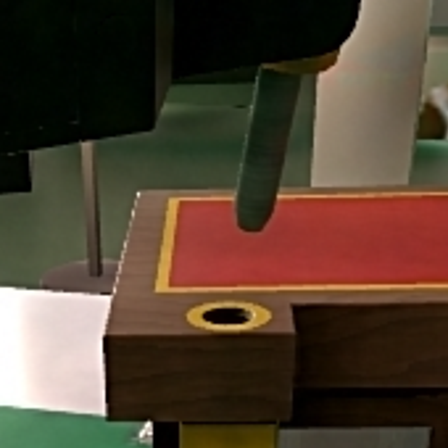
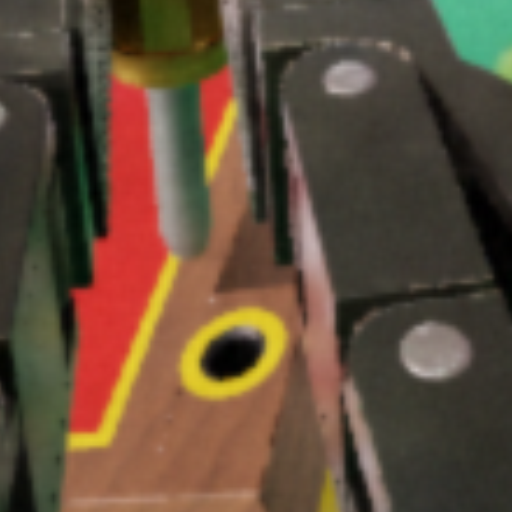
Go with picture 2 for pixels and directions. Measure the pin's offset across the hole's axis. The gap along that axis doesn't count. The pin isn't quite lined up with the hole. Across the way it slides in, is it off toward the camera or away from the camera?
away
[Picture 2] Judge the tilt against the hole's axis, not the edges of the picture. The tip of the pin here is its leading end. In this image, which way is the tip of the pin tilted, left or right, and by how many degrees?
Left, 16.4 degrees
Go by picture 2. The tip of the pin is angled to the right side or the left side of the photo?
It is angled to the left side.
